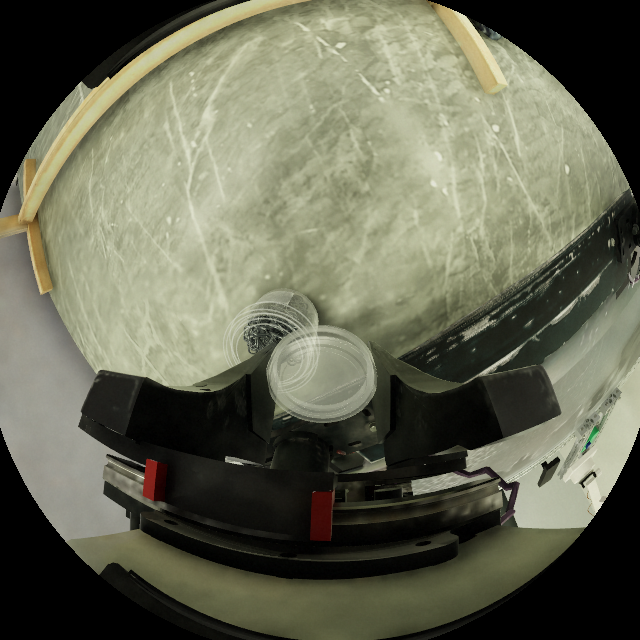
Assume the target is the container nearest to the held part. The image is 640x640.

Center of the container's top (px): (268, 356)
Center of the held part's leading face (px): (321, 372)
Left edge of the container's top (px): (230, 344)
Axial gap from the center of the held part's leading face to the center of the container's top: 0.0070 m
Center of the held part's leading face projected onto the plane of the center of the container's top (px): (322, 365)
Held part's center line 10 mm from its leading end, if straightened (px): (320, 383)
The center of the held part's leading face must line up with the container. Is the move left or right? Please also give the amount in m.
Left, 0.0322 m
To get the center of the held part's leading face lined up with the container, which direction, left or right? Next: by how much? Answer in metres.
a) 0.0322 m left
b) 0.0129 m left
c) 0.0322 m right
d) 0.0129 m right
a
